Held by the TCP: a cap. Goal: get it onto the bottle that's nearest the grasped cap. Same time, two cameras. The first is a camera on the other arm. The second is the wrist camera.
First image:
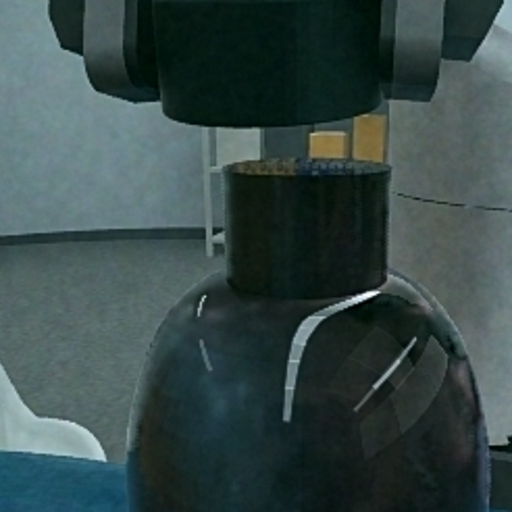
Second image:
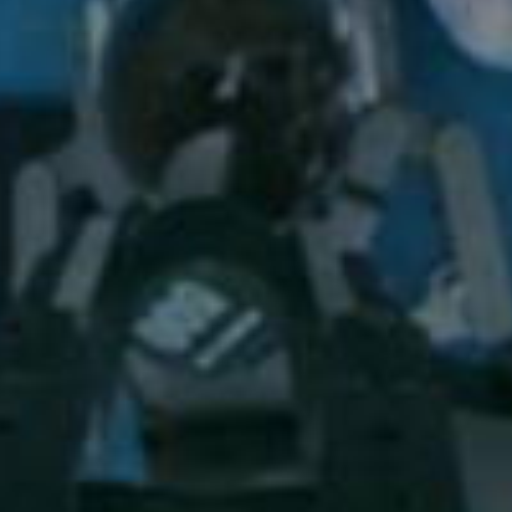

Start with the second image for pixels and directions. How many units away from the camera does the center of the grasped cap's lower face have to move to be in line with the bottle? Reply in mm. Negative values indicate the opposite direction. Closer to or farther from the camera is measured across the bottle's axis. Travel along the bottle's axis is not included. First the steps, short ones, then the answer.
The second image: leading end at x=206, y=255, bottle at x=227, y=190
The first image: leading end at x=272, y=99, bottle at x=306, y=164
Let g be the gap along the axis, d the offset away from the second image's camera, and s the offset to the right in the second image
s ≈ -3.4 mm
In the second image it looks 11.5 mm out along the axis: 0.46 g + 0.89 d + 0.02 s = 11.5
In the first image it looks 8.8 mm out along the axis: 1.0 g - 0.1 d - 0.01 s = 8.8
Solving: g = 9.6 mm, d = 8.1 mm
=> -8.1

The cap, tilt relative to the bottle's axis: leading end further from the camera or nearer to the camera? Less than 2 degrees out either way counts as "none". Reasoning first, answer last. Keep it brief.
Leading end at x=206, y=255
10 mm back along its center line: x=205, y=298
If it were straight, that would be at x=205, y=287
The difference has a component of 12.1 px further from the camera
At about 5.14 px/mm, that's 12.1 / 5.14 = 2.4 mm
Its back end leans asin(2.4 / 10) = 14° that way, so its leading end points nearer to the camera
=> Nearer

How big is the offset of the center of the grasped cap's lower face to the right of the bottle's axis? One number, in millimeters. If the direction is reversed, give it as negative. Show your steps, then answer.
Leading end at x=206, y=255, bottle at x=227, y=190
Gap along the axis ≈ 9.6 mm
Pushed straight on, it lands at x=208, y=228
Its miss has a component of 18.4 px to the left
Scale that way ≈ 5.41 px/mm
Offset = 18.4 / 5.41 = 3.4 mm
=> -3.4
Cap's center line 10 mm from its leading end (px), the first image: x=270, y=25
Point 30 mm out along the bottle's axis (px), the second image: x=226, y=281
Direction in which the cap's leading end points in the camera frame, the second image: [0.04, -0.55, 0.83]
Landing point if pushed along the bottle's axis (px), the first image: x=272, y=170

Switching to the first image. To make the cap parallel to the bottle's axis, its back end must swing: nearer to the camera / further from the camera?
Further

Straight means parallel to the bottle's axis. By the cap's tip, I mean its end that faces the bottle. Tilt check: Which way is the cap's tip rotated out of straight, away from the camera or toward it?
The tip is rotated 14° away from the camera.
